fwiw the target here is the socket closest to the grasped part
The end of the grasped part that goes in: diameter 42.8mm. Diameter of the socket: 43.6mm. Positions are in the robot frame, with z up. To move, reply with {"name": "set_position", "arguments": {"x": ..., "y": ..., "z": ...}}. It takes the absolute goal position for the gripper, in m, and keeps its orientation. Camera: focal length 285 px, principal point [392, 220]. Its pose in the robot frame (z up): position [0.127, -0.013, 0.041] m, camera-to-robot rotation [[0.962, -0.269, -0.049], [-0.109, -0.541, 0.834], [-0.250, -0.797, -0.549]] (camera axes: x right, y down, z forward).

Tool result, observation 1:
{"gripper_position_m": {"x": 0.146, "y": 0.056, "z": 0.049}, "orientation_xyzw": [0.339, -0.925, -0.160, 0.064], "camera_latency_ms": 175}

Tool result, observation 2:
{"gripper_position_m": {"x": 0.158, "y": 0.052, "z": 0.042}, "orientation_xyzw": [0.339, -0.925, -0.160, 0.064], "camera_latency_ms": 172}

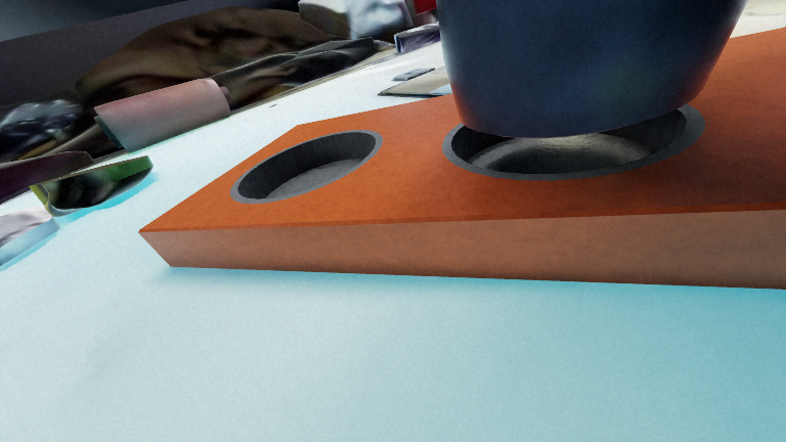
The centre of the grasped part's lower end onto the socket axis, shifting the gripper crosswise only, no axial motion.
{"name": "set_position", "arguments": {"x": 0.158, "y": 0.054, "z": 0.042}}
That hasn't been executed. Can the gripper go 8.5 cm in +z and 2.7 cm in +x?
{"name": "set_position", "arguments": {"x": 0.185, "y": 0.052, "z": 0.127}}
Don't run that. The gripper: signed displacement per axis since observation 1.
{"x": 0.012, "y": -0.004, "z": -0.007}
